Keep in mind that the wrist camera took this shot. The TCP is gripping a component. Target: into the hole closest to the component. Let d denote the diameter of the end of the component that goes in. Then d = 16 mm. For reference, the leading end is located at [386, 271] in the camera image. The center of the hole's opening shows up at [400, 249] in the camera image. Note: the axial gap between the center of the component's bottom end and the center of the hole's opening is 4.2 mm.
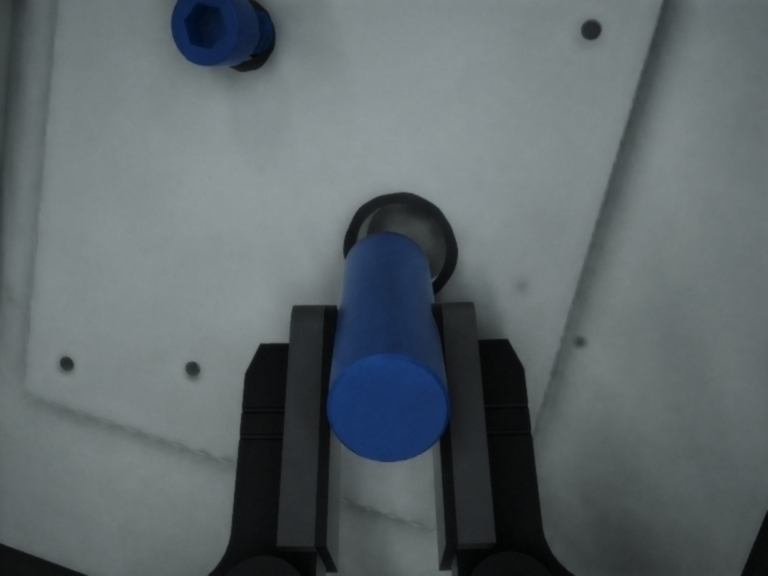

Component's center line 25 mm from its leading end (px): [386, 328]
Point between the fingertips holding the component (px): [384, 366]
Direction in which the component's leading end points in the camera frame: [0.00, -0.38, 0.93]
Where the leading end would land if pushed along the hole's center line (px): [391, 266]
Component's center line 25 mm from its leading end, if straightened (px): [349, 305]
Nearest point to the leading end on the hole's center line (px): [395, 253]
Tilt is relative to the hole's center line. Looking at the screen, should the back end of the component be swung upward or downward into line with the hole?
upward
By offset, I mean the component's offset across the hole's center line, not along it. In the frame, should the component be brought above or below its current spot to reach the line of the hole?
Above
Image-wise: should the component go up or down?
Up
